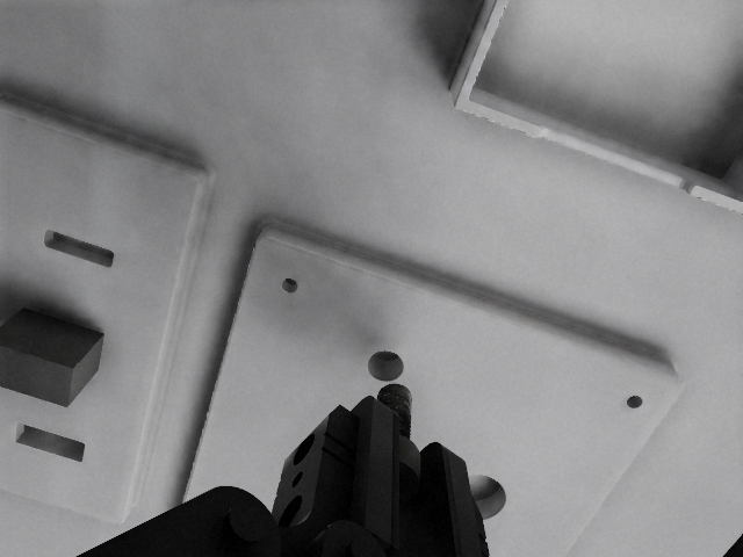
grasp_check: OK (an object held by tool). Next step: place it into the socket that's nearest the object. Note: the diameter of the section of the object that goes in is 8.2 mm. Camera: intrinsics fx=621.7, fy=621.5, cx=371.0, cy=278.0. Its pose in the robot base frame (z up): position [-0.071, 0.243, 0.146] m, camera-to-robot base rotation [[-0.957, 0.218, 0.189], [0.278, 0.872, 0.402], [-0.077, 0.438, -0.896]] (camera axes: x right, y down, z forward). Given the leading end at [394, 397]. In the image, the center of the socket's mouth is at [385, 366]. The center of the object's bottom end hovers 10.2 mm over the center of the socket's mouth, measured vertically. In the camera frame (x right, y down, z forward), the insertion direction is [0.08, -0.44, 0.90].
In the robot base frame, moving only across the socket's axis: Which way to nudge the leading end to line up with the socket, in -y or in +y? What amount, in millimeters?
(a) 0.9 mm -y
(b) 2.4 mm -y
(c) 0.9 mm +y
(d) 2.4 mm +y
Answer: b

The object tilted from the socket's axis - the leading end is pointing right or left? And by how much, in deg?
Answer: 0°

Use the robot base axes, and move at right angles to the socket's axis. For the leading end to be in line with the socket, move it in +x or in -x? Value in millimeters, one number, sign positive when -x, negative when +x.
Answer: -2.2

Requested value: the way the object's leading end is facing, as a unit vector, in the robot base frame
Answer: [0.00, 0.00, -1.00]

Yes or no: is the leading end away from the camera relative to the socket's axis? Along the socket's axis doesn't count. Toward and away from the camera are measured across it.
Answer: Yes

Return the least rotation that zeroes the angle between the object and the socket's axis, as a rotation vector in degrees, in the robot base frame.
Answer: [0, 0, 0]

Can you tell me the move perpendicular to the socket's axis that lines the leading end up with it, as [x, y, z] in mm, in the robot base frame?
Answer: [2.2, -2.4, 0.0]
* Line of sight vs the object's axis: 37°
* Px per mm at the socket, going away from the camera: 3.3
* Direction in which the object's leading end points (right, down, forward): [0.08, -0.44, 0.90]
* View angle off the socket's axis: 34°
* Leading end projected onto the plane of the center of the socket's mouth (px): [396, 372]
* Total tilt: 0°
